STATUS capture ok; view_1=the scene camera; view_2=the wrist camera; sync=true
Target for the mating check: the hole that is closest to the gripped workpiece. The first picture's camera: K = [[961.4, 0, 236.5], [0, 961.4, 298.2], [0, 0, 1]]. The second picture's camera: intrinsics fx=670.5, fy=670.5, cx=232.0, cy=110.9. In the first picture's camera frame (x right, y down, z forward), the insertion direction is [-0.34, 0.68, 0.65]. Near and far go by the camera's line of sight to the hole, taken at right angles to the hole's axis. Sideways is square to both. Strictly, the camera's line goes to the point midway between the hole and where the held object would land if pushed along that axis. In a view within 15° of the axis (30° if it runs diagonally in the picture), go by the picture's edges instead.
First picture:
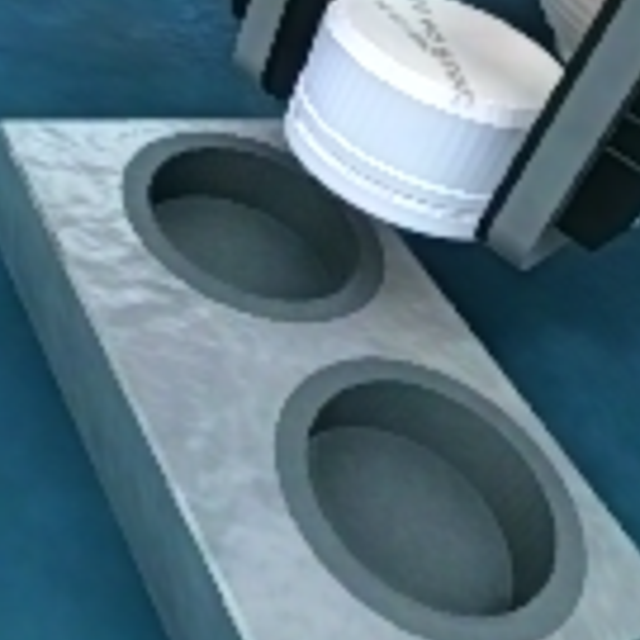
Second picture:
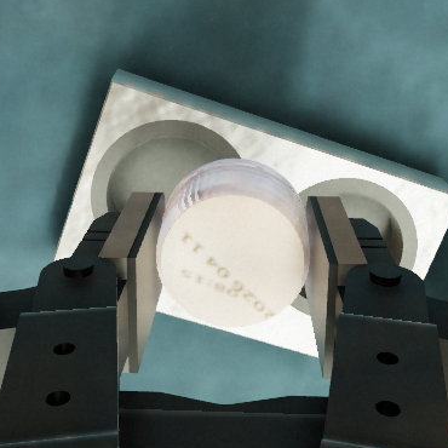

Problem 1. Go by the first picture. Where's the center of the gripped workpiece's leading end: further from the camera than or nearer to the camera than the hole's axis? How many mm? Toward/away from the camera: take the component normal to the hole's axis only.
nearer, 4.6 mm
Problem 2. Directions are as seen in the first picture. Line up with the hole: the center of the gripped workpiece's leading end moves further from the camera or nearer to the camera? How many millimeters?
further, 4.6 mm
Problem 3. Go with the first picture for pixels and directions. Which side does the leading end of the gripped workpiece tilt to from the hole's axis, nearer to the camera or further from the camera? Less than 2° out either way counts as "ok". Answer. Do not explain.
nearer
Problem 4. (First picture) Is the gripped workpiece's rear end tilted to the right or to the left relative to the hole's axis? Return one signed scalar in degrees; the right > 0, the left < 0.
-4.0
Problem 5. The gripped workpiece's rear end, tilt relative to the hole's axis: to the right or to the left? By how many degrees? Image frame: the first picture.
left, 4.0°
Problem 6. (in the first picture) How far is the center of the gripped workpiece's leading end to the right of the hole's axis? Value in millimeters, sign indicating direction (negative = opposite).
14.3
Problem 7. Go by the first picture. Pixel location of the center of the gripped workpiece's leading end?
[403, 161]
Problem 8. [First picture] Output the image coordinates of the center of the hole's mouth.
[257, 219]
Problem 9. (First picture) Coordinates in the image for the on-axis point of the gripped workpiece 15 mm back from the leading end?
[452, 58]
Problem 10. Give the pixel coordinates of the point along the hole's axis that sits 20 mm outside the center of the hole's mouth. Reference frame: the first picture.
[308, 111]
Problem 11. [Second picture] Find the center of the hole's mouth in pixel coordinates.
[171, 197]
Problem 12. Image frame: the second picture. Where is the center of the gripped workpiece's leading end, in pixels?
[234, 226]
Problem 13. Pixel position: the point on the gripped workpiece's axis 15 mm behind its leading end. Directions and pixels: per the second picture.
[233, 255]
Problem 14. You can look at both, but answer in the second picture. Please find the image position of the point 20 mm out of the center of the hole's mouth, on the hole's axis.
[169, 229]
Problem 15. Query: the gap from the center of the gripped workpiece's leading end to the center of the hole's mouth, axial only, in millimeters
22.4 mm
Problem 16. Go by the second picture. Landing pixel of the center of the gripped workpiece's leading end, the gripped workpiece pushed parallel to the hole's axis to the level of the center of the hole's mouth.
[228, 191]
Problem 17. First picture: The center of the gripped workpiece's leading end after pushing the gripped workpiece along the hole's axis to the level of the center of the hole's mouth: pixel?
[334, 280]
